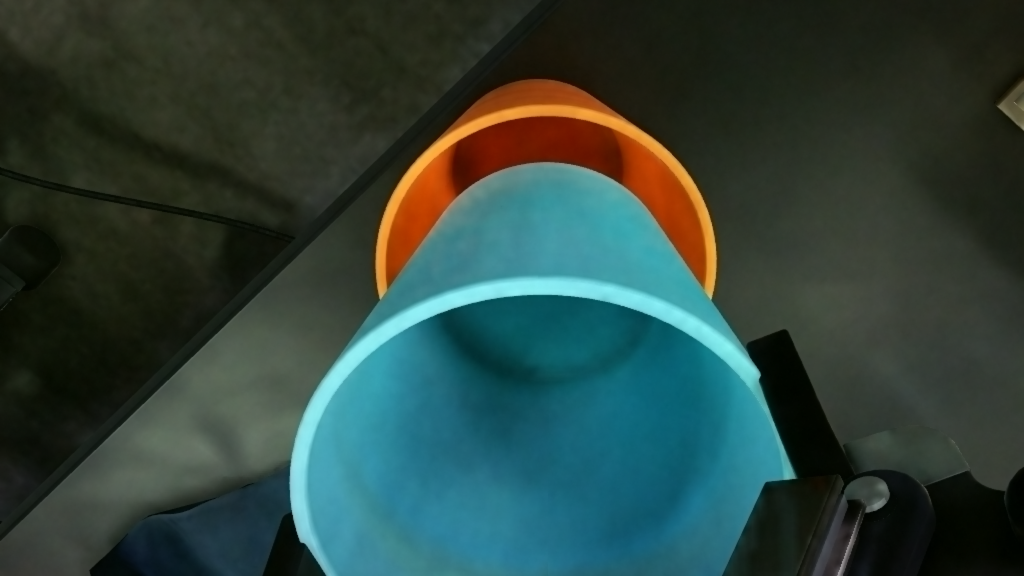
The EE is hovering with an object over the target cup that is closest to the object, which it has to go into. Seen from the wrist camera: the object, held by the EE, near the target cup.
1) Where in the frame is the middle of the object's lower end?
(546, 276)
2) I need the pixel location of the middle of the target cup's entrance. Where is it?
(546, 273)
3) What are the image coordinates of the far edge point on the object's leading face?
(555, 381)
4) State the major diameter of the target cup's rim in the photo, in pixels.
320 px
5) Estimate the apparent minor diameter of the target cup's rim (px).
293 px
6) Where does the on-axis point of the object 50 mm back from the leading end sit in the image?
(544, 393)
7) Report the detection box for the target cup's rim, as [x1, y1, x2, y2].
[387, 116, 706, 412]
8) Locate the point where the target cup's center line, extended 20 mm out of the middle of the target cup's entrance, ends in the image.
(549, 309)
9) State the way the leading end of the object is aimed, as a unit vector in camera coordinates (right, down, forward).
[0.04, -0.44, 0.90]
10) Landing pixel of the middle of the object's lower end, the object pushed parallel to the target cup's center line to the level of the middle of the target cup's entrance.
(546, 269)
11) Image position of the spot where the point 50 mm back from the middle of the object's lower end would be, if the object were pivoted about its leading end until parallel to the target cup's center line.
(554, 382)
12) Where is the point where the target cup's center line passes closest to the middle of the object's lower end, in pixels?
(546, 280)
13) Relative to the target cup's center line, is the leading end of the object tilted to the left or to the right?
right
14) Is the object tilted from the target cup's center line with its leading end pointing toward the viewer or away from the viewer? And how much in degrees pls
toward, 2 degrees
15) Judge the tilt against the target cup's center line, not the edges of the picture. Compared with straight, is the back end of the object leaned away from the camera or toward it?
Away from the camera
